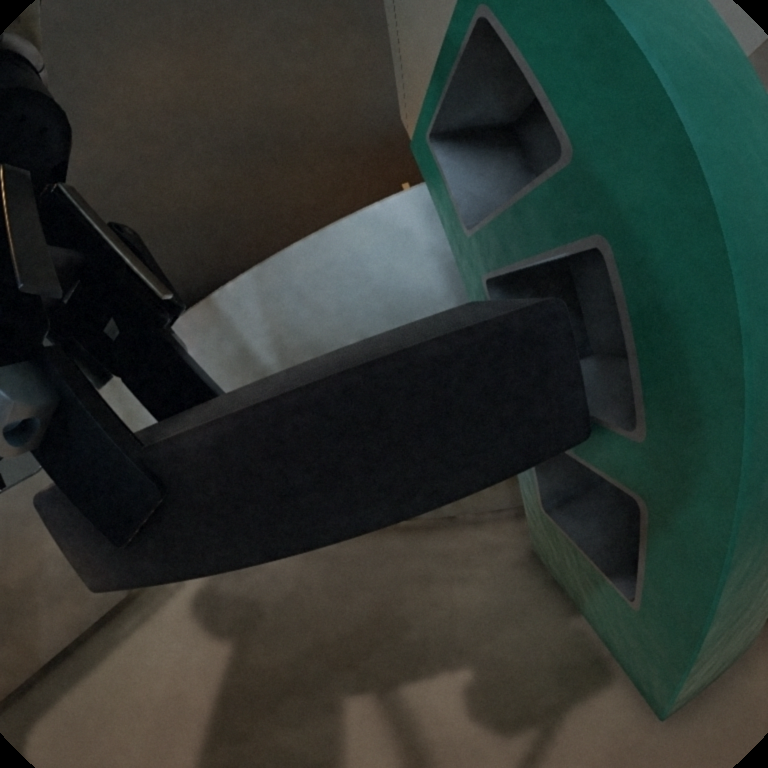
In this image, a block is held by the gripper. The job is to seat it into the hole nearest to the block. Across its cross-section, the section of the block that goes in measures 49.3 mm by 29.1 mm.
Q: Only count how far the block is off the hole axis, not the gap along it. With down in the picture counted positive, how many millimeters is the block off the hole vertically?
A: 2.4 mm

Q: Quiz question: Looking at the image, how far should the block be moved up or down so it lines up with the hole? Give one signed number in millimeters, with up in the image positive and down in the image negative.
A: +2.4 mm

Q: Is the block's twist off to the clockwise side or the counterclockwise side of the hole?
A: clockwise

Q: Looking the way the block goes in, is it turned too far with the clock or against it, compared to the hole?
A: With it

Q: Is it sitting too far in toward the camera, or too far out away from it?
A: Too far out away from it
